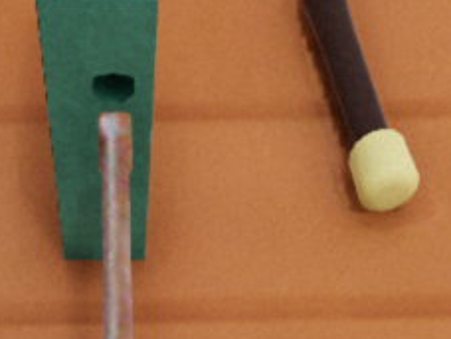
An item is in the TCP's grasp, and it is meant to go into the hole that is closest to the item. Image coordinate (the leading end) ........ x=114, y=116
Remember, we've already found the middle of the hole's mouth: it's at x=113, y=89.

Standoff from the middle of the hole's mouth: 7.6 mm
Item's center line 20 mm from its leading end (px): x=116, y=228
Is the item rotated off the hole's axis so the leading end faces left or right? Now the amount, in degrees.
1° left
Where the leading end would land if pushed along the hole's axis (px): x=114, y=81
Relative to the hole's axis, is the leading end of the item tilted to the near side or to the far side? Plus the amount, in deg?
8° to the near side
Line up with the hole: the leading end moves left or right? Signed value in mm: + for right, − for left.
-0.2
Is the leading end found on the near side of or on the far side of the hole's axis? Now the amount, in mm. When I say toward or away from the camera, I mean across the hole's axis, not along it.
1.5 mm to the near side
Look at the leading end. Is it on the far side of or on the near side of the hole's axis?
Near side
